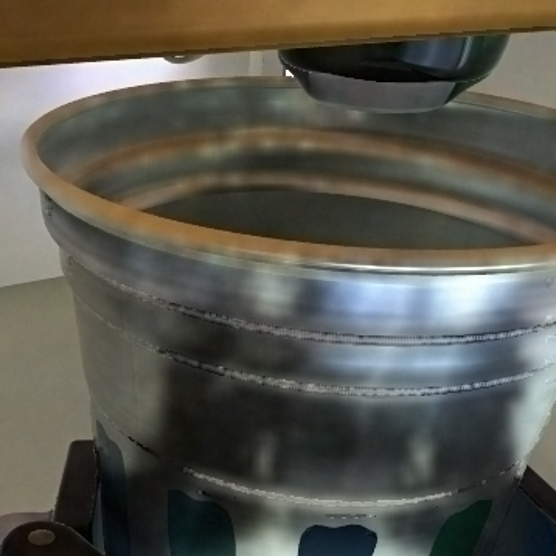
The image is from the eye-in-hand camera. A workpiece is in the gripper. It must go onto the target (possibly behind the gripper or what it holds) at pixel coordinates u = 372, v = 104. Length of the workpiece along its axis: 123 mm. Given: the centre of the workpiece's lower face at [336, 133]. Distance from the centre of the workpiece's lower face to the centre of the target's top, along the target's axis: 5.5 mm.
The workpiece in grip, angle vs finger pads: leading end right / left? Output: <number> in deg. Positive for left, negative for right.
0

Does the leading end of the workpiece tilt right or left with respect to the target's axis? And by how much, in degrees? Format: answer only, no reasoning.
1° right

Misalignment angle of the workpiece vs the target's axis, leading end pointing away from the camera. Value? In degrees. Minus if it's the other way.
4

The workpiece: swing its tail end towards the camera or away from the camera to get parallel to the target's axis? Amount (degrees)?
4° away

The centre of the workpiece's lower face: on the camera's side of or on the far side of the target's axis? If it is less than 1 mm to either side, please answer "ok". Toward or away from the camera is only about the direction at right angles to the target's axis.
far side

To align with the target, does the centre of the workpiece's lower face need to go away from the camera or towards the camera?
towards

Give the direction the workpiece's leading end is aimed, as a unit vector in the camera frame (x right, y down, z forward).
[0.02, -0.85, -0.53]

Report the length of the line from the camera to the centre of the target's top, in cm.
12.4 cm

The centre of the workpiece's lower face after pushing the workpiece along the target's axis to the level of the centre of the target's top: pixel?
[341, 96]

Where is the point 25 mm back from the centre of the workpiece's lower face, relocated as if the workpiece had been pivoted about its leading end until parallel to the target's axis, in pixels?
[318, 278]

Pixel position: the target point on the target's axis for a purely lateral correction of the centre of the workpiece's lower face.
[366, 142]
